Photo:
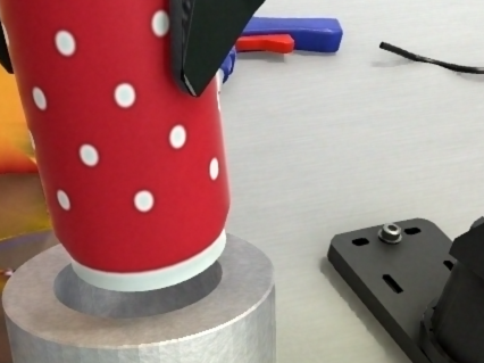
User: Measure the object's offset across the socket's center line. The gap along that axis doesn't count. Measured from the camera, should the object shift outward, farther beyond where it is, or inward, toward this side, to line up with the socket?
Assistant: Outward
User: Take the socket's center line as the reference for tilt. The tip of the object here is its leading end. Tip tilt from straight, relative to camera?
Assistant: 7° away from the camera.
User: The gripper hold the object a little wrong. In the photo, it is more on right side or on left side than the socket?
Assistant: Right side
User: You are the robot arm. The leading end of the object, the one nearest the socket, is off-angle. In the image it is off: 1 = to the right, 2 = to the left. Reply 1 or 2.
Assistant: 1
